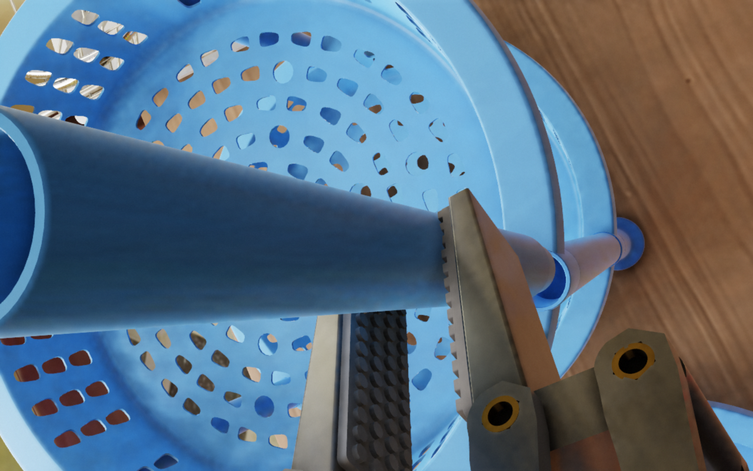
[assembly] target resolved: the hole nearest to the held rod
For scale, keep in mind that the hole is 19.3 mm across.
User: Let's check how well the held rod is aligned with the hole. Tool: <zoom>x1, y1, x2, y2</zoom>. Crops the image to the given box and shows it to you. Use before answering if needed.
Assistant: <zoom>470, 170, 630, 330</zoom>
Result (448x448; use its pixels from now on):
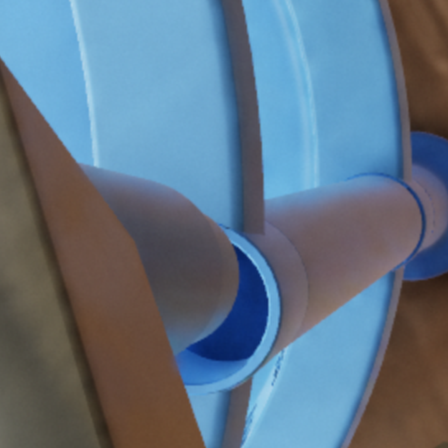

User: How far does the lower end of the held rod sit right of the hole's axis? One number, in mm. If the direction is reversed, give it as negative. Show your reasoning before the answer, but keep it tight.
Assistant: Leading end at (168,275), hole at (190,307)
Gap along the axis ≈ 18.4 mm
Pushed straight in, it lands at (195,265)
Its miss has a component of 4.2 px right
Scale that way ≈ 7.92 px/mm
Offset = 4.2 / 7.92 = 0.5 mm
So: 0.5

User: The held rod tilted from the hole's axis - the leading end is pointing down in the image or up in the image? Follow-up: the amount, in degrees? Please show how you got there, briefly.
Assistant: Leading end at (168,275)
10 mm back along its center line: (147,274)
If it were straight, that would be at (152,281)
The difference has a component of 7.5 px up in the image
At about 8.66 px/mm, that's 7.5 / 8.66 = 0.9 mm
Its rear end leans asin(0.9 / 10) = 5° that way, so its leading end points down in the image
So: Down, 5°

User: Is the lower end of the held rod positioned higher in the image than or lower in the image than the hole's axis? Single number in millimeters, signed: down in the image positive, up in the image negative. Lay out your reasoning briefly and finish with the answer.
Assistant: Leading end at (168,275), hole at (190,307)
Gap along the axis ≈ 18.4 mm
Pushed straight in, it lands at (195,265)
Its miss has a component of 41.4 px up in the image
Scale that way ≈ 7.86 px/mm
Offset = 41.4 / 7.86 = 5.3 mm
So: -5.3

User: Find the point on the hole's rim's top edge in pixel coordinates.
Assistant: (191,230)

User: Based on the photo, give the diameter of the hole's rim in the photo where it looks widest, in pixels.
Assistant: 155 px

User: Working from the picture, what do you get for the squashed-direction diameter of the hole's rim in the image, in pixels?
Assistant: 150 px

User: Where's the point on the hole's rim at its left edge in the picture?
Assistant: (114,304)

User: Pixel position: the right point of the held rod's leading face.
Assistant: (240,277)

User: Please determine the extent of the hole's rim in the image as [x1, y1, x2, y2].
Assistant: [114, 230, 268, 383]

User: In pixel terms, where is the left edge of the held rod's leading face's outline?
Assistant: (98,274)

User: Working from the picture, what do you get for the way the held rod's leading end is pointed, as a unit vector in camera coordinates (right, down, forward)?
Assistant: [0.41, 0.06, 0.91]

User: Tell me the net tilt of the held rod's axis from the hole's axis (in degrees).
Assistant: 6°
